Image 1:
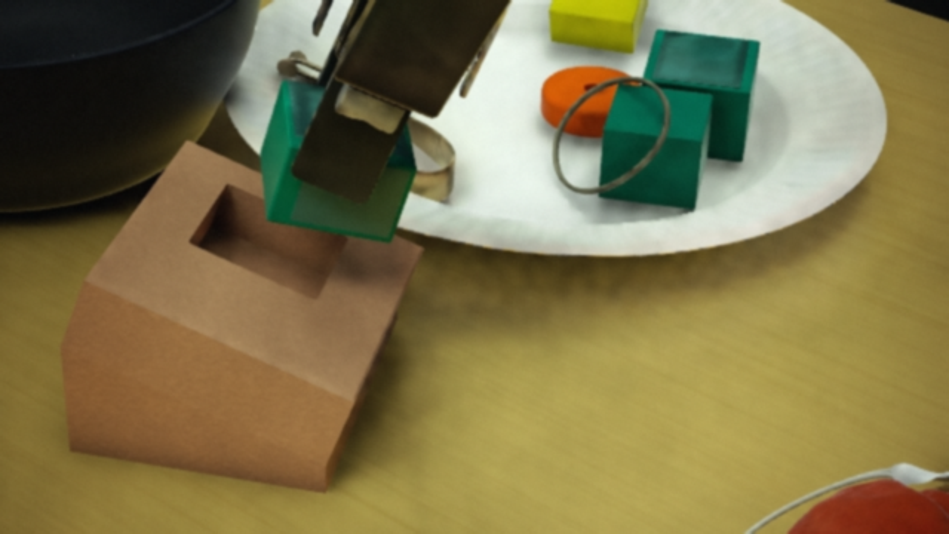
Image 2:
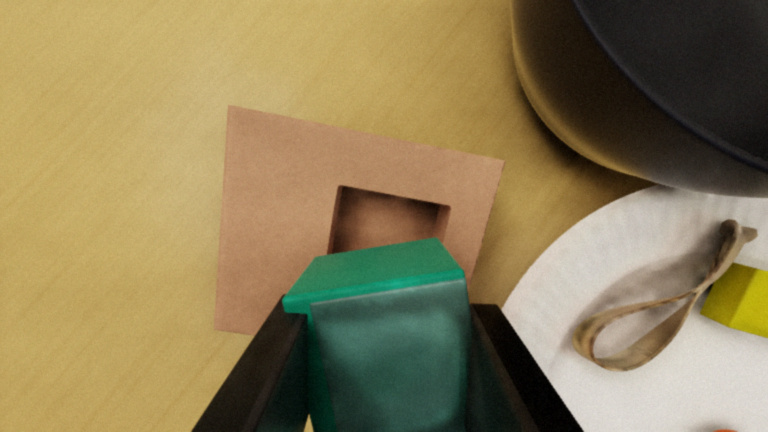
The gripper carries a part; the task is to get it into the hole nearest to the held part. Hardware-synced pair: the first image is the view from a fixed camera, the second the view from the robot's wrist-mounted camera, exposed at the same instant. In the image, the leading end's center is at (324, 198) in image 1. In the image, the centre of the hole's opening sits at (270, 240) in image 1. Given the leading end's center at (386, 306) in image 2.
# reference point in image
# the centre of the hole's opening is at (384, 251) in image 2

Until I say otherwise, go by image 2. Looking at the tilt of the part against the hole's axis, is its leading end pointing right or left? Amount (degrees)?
Right, 1°
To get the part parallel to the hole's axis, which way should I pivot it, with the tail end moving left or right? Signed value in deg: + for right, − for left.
1
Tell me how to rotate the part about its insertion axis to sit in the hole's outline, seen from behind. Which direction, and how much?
Clockwise, 20 degrees
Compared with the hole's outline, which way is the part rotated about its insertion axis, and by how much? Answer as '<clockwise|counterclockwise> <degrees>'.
counterclockwise 20
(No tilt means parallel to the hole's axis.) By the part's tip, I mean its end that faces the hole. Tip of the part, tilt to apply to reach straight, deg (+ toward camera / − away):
4°
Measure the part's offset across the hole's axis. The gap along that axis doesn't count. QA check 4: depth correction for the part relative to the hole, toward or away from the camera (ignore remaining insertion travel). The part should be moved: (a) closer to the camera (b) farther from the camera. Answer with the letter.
a
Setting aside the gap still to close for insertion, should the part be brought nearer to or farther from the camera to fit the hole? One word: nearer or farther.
nearer
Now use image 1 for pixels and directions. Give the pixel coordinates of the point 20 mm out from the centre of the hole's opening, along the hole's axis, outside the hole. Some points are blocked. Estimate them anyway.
(294, 182)
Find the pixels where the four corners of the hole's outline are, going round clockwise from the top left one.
(227, 182), (349, 237), (316, 300), (187, 242)
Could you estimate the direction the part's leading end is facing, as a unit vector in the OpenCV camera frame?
[-0.30, 0.79, 0.53]
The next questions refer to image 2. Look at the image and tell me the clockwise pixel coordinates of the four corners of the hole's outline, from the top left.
(337, 184), (452, 206), (426, 311), (320, 293)
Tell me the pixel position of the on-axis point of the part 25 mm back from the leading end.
(388, 371)
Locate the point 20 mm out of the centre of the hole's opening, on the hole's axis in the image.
(385, 278)
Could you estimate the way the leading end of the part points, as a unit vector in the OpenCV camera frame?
[0.00, -0.16, 0.99]
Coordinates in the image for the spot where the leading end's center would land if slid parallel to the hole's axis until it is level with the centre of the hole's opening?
(384, 277)
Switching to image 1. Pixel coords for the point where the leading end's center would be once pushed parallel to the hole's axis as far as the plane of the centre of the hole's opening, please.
(302, 250)
